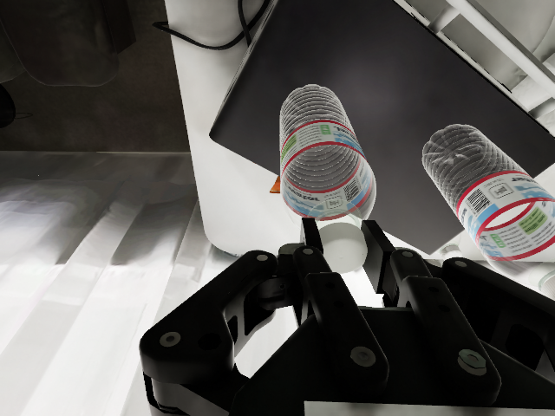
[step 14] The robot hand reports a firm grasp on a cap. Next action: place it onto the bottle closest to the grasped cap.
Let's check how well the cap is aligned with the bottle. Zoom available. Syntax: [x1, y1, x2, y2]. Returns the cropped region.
[280, 190, 380, 290]
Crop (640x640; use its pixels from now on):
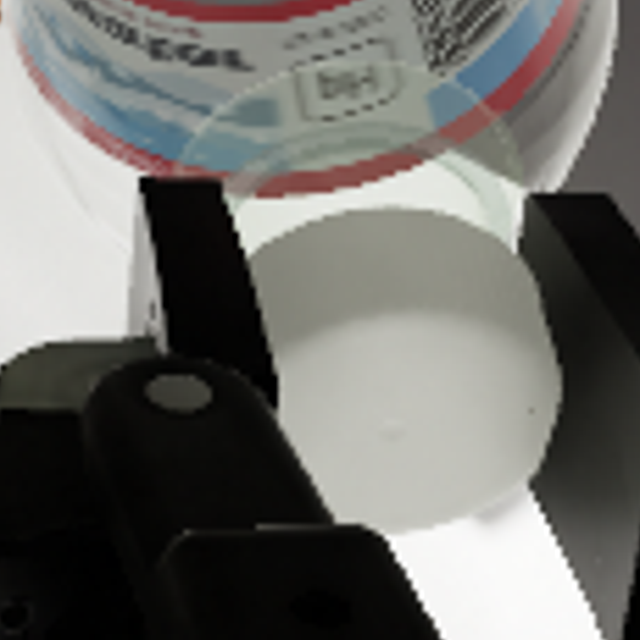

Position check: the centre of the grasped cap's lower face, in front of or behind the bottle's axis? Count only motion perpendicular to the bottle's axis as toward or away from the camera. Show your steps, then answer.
Leading end at (371, 332), bottle at (354, 255)
Gap along the axis ≈ 13.3 mm
Pushed straight on, it lands at (349, 226)
Its miss has a component of 28.8 px toward the viewer
Scale that way ≈ 8.3 px/mm
Offset = 28.8 / 8.3 = 3.5 mm
Final answer: In front

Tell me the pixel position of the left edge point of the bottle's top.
(197, 284)

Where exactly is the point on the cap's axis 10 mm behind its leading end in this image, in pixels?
(389, 420)

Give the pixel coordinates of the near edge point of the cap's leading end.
(346, 210)

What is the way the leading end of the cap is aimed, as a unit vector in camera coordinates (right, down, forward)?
[0.01, -0.61, 0.79]

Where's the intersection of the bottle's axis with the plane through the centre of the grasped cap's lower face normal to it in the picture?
(376, 361)

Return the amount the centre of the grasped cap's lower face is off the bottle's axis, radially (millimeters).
3.5 mm
